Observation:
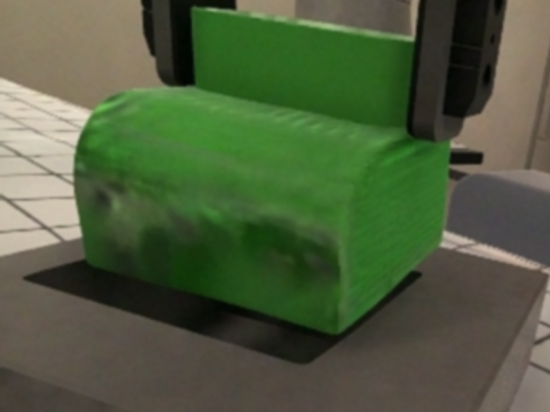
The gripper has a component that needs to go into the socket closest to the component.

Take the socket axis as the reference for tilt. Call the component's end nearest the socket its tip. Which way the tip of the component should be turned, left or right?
It should be turned to the left.
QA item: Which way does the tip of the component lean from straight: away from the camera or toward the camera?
The tip leans 4° away from the camera.
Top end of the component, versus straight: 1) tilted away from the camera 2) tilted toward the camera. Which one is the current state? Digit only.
2
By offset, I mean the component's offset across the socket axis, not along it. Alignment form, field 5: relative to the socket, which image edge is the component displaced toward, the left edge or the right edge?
Right edge
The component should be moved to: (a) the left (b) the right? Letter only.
a
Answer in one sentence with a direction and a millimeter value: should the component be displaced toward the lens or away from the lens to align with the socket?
It should be displaced 4.7 mm toward the lens.
